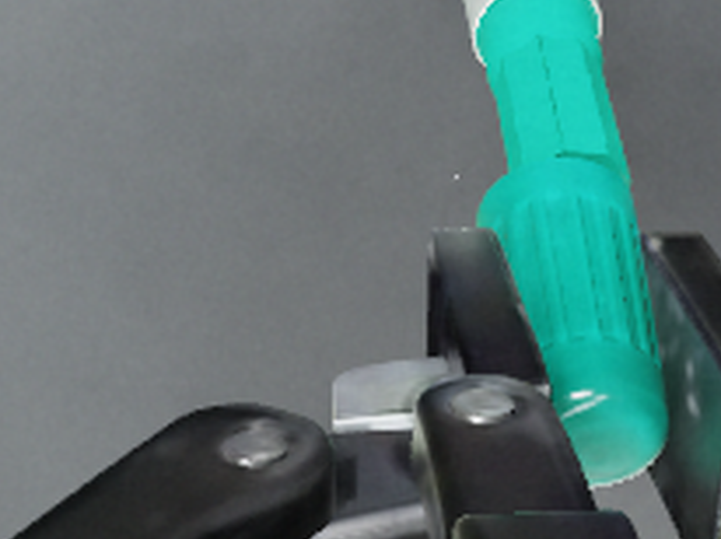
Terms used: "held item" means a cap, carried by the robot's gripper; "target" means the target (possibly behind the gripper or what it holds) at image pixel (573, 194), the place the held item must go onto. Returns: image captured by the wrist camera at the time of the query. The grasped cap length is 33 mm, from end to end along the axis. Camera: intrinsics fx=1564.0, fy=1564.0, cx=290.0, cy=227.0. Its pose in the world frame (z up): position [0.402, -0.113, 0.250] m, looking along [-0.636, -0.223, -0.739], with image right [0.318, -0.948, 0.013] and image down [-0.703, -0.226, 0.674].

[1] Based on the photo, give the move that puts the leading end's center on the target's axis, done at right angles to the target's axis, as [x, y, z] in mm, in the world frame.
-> [0.1, -3.1, 0.0]

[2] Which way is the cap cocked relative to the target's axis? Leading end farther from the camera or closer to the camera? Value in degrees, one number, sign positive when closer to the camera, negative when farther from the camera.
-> 0.6

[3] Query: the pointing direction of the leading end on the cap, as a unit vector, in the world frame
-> [0.02, -0.01, -1.00]

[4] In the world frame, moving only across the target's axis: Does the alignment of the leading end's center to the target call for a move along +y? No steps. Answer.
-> No

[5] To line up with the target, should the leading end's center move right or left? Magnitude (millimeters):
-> Right, 2.7 mm

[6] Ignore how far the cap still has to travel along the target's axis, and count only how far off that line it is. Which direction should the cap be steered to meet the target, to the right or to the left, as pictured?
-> It should be steered to the right.

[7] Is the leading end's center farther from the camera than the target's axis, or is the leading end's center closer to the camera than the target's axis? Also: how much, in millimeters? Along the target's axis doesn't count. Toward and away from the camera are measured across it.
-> Closer, 1.6 mm

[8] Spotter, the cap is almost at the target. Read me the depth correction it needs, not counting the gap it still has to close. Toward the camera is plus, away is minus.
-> -1.6 mm

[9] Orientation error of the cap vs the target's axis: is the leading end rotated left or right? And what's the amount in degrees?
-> Right, 1.4°

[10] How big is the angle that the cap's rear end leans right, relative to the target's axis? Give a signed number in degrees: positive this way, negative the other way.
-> -1.4
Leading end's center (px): x=553, y=215
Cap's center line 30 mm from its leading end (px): x=589, y=427
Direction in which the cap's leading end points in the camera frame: [0.01, -0.69, 0.73]
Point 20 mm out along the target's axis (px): x=602, y=321
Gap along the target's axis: 4.5 mm
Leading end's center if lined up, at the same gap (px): x=579, y=221
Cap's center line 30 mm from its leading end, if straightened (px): x=596, y=424
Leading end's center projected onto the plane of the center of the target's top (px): x=547, y=188
